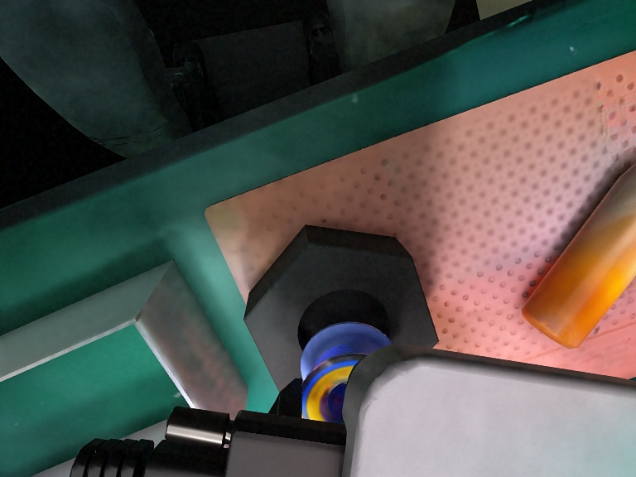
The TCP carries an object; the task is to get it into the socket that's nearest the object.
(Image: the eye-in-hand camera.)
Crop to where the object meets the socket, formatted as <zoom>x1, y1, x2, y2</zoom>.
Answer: <zoom>220, 240, 420, 440</zoom>
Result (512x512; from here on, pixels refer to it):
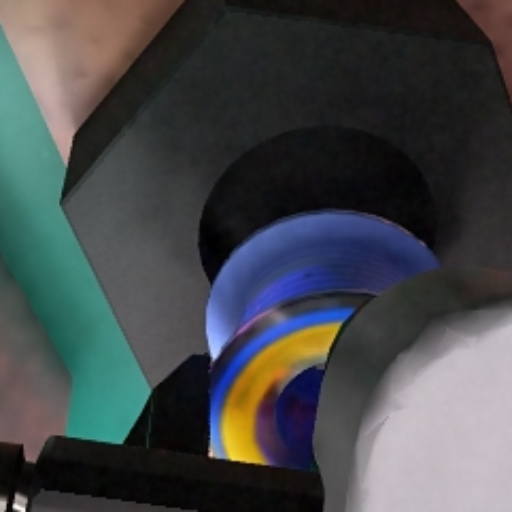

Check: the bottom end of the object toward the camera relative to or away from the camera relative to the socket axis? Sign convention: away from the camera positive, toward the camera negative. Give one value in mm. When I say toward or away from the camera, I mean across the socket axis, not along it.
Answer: 8.9

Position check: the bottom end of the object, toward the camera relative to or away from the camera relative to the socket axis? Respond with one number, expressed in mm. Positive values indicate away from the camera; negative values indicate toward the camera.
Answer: 8.9

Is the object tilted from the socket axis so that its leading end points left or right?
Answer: right

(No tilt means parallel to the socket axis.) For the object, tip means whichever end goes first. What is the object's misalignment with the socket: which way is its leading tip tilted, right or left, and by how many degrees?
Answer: Right, 7 degrees

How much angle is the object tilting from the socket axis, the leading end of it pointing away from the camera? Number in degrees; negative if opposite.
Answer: 2

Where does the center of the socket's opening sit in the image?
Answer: (318, 234)

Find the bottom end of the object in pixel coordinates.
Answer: (330, 319)

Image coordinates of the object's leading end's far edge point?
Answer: (357, 422)

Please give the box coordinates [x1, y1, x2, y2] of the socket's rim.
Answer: [198, 125, 435, 335]

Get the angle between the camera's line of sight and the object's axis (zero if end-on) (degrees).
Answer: 34 degrees

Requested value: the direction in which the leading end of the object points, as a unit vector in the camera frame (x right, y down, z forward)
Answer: [0.04, -0.29, 0.96]

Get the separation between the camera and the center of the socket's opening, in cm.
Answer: 19.8 cm

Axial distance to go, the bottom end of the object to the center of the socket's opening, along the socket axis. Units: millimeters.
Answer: 13.3 mm

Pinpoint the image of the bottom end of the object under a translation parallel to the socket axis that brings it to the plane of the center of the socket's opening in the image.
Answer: (320, 277)
